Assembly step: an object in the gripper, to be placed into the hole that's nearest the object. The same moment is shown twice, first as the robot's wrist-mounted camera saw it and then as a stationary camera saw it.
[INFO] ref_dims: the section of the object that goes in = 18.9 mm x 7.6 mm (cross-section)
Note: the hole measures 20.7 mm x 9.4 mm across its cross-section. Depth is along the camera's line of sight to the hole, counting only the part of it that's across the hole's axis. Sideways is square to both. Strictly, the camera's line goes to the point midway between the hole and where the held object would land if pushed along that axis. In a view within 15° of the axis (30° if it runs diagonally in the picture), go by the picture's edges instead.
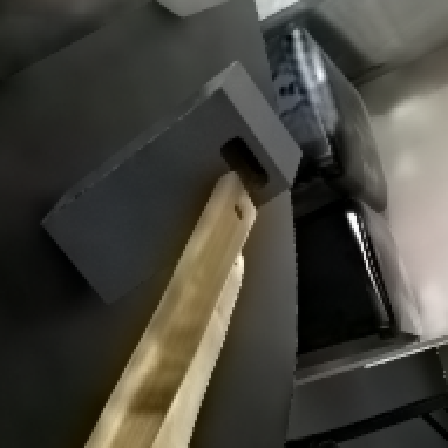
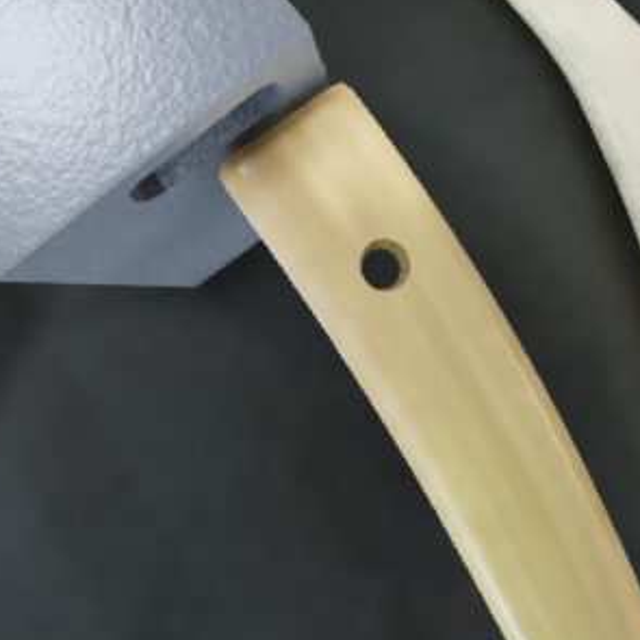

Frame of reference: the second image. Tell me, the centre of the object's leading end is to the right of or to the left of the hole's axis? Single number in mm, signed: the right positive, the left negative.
7.8

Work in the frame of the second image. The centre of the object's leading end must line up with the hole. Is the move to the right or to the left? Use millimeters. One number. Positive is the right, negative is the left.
-7.8

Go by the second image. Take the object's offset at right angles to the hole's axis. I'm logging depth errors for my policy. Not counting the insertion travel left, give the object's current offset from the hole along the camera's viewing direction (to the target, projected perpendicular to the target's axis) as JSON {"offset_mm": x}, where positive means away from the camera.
{"offset_mm": 7.2}

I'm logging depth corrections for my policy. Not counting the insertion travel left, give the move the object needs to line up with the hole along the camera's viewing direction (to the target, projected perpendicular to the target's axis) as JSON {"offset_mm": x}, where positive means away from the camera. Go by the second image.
{"offset_mm": -7.2}

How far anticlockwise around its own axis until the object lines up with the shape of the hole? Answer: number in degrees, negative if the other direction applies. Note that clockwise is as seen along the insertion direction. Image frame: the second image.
9
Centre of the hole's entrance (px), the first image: [244, 164]
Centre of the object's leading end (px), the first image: [238, 194]
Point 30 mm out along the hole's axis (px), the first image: [230, 196]
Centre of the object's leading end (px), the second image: [278, 124]
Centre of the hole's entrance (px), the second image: [207, 144]
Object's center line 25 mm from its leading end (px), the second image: [405, 305]
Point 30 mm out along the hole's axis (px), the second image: [367, 379]
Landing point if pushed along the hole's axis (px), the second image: [273, 117]
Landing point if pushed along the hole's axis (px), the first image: [239, 193]
